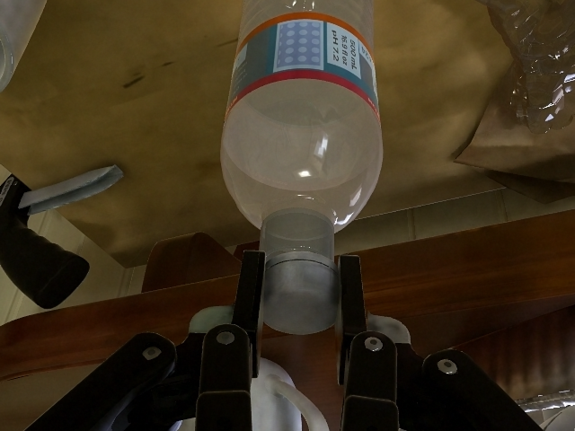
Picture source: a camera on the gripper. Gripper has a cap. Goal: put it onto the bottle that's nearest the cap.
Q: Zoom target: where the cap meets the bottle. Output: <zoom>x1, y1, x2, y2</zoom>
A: <zoom>220, 200, 370, 350</zoom>
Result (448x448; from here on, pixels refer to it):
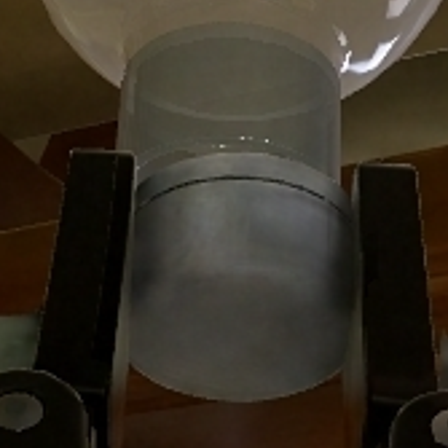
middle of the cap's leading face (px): (239, 225)
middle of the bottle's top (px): (226, 201)
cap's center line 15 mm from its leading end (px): (237, 339)
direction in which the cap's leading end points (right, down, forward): [0.03, -0.73, 0.69]
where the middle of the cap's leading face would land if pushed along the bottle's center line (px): (240, 189)
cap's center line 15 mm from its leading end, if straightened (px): (234, 347)
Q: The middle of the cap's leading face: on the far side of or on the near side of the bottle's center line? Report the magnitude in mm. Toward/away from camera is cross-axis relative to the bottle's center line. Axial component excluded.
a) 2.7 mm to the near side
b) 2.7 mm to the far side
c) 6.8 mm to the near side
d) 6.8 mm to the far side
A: a
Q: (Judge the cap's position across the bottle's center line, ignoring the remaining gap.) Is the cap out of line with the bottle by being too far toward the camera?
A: Yes
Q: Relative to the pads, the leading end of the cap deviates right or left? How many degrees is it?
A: left, 1°
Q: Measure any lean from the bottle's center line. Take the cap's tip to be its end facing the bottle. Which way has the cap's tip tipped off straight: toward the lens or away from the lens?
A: Away from the lens, by 6°.
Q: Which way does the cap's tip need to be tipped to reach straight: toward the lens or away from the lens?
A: Toward the lens, by 6°.
